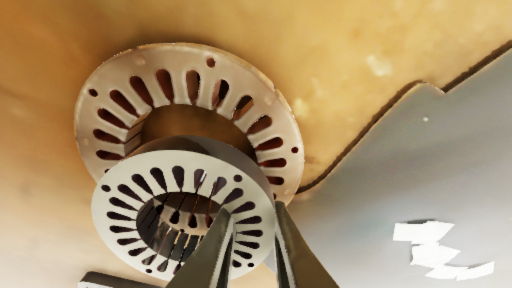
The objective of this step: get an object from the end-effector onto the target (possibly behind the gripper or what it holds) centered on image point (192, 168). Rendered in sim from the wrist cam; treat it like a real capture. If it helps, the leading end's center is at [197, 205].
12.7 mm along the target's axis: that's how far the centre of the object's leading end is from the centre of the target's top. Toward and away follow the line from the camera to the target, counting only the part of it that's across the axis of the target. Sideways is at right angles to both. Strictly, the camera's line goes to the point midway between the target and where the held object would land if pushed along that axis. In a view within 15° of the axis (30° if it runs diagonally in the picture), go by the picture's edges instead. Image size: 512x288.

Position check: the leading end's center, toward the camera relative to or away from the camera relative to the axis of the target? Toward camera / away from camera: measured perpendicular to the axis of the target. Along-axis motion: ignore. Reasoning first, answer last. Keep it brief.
Leading end at [197, 205], target at [192, 168]
Gap along the axis ≈ 12.7 mm
Pushed straight on, it lands at [203, 190]
Its miss has a component of 16.2 px away from the camera
Scale that way ≈ 1.24 px/mm
Offset = 16.2 / 1.24 = 13.1 mm
Answer: away
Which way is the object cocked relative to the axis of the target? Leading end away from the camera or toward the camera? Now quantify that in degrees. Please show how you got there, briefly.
If it were straight, the object would be seen about 50° from end-on
It's seen about 46° from end-on
Its rear end leans 50 - 46 = 4° toward the camera, so its leading end points away from the camera
Answer: 4° away
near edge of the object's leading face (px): [228, 143]
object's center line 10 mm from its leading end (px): [191, 219]
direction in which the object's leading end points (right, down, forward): [0.00, -0.42, 0.91]
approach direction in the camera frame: [0.03, -0.49, 0.87]
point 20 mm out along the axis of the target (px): [179, 192]
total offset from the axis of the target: 17.2 mm
